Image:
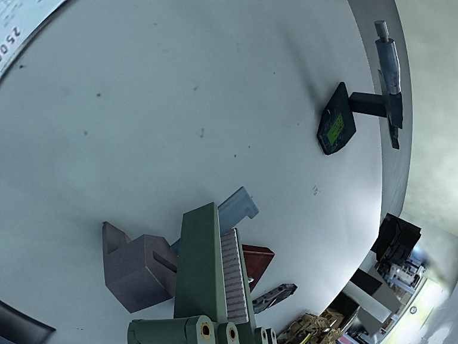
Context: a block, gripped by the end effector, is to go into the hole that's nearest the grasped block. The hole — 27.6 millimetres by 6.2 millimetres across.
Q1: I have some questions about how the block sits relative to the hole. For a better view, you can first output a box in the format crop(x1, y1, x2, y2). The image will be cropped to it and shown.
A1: crop(130, 120, 340, 330)
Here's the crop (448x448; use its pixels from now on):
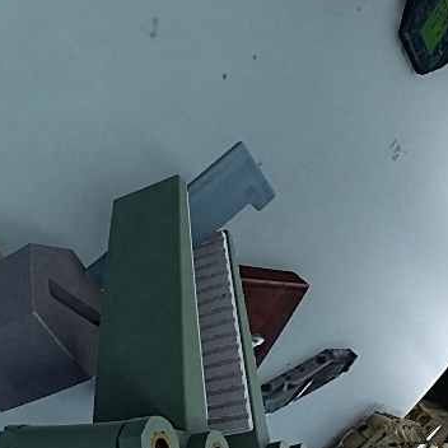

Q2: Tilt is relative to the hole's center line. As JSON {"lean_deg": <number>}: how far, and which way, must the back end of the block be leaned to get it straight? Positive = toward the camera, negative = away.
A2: {"lean_deg": 7}

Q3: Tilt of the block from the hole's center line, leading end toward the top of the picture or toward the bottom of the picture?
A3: down

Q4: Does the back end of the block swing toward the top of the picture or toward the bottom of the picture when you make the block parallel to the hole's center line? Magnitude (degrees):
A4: down, 9°

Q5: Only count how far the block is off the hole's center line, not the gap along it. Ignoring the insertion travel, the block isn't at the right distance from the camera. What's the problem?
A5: It's too far from the camera.

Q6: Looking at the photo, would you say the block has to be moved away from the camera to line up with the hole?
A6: No

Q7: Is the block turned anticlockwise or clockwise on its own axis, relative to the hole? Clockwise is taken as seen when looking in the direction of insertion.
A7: clockwise

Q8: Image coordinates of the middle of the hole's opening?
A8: (79, 307)

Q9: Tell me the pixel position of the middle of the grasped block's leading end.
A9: (103, 290)

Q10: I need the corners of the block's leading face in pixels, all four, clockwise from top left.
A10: (81, 270), (122, 303), (124, 307), (83, 275)

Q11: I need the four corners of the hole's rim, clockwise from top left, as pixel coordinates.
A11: (47, 277), (105, 317), (109, 333), (49, 295)

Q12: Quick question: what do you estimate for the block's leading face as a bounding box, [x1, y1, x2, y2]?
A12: [81, 270, 124, 307]

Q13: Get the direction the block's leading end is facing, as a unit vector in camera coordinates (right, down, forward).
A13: [-0.78, 0.61, -0.16]

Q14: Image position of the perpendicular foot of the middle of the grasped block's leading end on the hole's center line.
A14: (83, 305)

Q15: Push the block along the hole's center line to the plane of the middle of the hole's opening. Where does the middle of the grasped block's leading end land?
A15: (100, 291)
